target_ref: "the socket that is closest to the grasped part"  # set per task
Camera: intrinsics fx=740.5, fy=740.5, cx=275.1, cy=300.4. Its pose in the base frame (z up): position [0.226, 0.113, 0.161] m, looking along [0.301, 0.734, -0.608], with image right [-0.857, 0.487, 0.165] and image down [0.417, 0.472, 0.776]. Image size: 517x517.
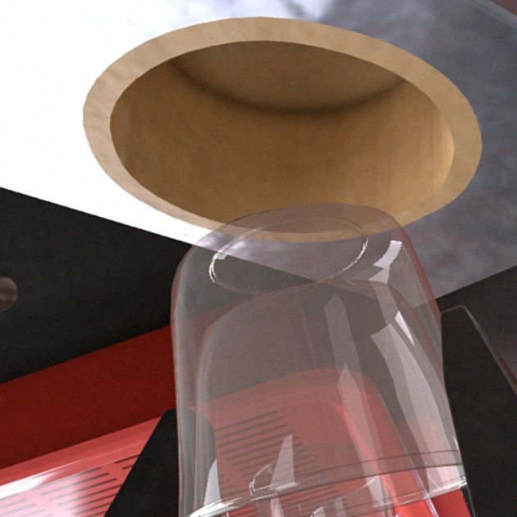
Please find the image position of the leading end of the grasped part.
(291, 255)

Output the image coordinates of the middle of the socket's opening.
(280, 157)

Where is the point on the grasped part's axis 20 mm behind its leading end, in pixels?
(310, 352)

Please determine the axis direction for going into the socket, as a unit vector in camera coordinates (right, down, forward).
[0.07, -0.93, 0.36]

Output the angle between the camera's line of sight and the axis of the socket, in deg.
58.2°

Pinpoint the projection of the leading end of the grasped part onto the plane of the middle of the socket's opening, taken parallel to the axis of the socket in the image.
(293, 227)

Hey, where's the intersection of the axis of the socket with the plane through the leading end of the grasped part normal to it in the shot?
(278, 189)

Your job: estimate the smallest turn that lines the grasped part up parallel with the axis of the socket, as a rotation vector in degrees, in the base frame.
[4, 13, -4]

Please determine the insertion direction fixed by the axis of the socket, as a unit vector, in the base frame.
[-0.35, -0.14, -0.93]

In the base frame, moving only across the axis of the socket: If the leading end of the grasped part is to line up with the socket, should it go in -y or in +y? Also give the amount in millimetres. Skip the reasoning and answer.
-y, 22.7 mm

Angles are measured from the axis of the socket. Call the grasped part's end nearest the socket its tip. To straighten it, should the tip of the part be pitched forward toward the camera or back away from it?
The tip should be pitched forward toward the camera.

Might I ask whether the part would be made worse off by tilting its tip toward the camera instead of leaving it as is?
No

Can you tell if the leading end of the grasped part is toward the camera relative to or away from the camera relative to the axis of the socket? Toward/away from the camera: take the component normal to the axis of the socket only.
Away

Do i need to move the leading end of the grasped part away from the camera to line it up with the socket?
No

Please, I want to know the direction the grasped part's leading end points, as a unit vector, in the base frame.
[-0.12, -0.23, -0.97]
